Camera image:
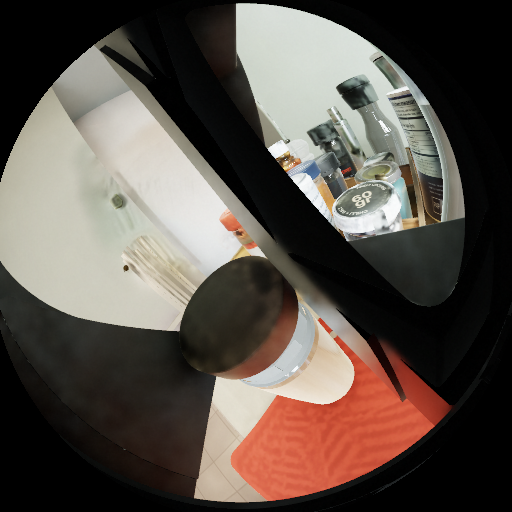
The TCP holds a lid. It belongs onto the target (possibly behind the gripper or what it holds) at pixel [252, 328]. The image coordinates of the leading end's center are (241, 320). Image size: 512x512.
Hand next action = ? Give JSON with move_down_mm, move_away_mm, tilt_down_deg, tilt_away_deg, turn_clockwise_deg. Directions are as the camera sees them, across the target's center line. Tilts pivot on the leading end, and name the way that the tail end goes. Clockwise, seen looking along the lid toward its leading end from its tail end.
{"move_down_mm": -0.1, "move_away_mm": -0.4, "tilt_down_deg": -3, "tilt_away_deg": 8, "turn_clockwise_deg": 0}
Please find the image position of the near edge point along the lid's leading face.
(285, 351)
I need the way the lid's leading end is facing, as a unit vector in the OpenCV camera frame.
[0.55, 0.63, 0.56]
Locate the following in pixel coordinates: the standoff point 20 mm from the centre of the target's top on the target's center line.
(220, 303)
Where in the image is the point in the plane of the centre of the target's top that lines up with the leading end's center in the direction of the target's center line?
(251, 328)
